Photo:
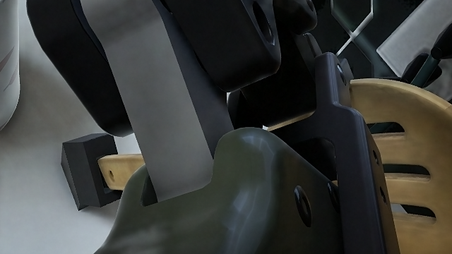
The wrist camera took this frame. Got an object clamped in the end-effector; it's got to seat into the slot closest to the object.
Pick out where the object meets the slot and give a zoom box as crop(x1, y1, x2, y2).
crop(60, 110, 160, 210)
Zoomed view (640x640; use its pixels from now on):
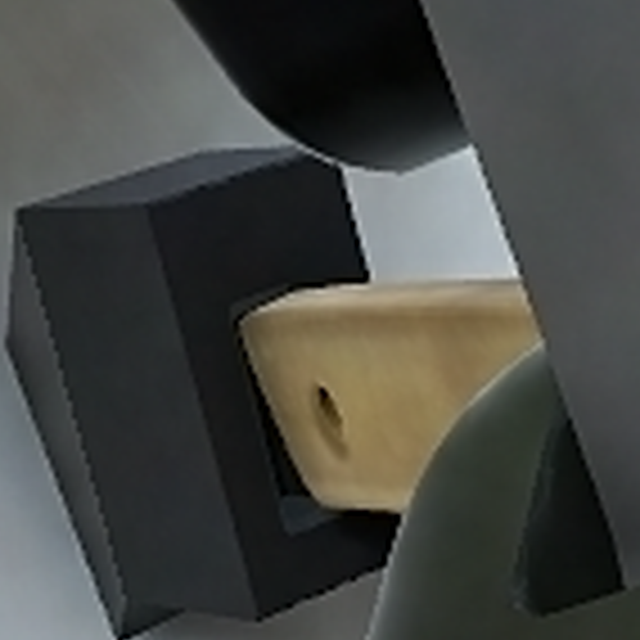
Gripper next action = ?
Tilt the object's rear end 11.2° farther from the camera, pivoting on its leading end. Turn it 7.0° clockwise, as seen from its rear end. Shift the object 1.1 mm down in the image. Then push it straight in.
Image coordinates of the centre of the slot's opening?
(287, 410)
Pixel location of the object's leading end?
(294, 401)
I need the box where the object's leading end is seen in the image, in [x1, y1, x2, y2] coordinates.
[238, 308, 353, 491]
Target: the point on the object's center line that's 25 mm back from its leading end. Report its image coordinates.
(364, 401)
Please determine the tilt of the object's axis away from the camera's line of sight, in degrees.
17.8
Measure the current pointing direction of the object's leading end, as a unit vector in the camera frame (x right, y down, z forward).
[-0.52, 0.08, 0.85]
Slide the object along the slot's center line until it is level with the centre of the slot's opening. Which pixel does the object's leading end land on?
(290, 401)
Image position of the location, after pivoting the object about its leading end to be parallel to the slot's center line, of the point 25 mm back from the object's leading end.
(404, 408)
